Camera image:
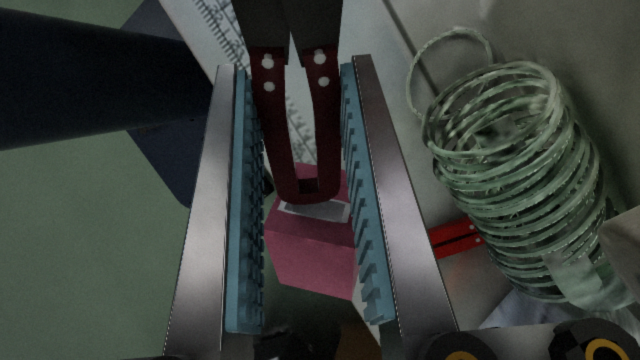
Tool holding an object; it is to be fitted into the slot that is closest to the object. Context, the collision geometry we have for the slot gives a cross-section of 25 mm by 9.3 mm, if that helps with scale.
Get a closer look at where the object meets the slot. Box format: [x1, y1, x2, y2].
[180, 0, 520, 340]
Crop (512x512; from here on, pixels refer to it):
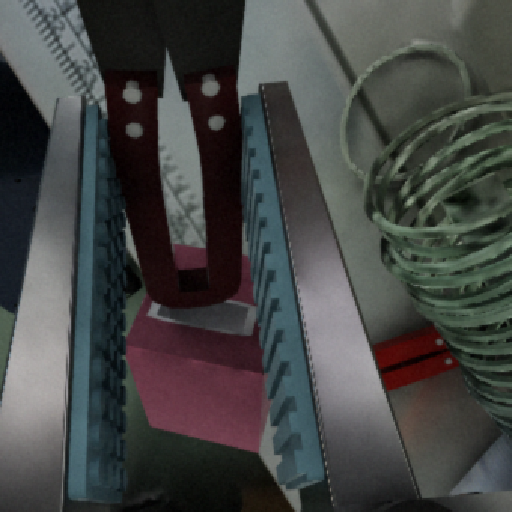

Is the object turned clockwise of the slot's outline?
No.

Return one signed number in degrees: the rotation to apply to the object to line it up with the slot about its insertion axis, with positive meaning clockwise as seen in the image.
20

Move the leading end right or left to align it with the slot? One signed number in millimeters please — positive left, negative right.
-2

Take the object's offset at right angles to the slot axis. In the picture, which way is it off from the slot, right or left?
left

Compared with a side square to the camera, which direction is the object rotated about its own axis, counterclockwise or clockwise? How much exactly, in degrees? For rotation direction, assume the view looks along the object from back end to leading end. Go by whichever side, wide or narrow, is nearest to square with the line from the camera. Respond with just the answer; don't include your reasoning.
1° clockwise

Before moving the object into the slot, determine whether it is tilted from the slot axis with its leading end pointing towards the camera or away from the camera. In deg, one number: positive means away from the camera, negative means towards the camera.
6

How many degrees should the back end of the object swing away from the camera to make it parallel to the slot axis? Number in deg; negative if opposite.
6

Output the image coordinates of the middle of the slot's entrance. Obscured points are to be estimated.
(202, 311)

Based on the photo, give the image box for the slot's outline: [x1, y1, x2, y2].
[155, 291, 249, 333]

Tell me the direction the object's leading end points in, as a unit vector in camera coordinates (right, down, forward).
[0.03, 0.57, 0.82]

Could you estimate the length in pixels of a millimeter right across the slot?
3.5

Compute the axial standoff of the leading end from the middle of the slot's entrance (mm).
7

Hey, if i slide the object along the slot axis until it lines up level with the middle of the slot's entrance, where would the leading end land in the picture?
(197, 311)

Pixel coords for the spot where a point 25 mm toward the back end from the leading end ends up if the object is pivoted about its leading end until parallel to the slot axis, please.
(187, 230)

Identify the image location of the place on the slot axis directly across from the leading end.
(201, 296)

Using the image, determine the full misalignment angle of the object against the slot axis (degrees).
6

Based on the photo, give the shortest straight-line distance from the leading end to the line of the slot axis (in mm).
2
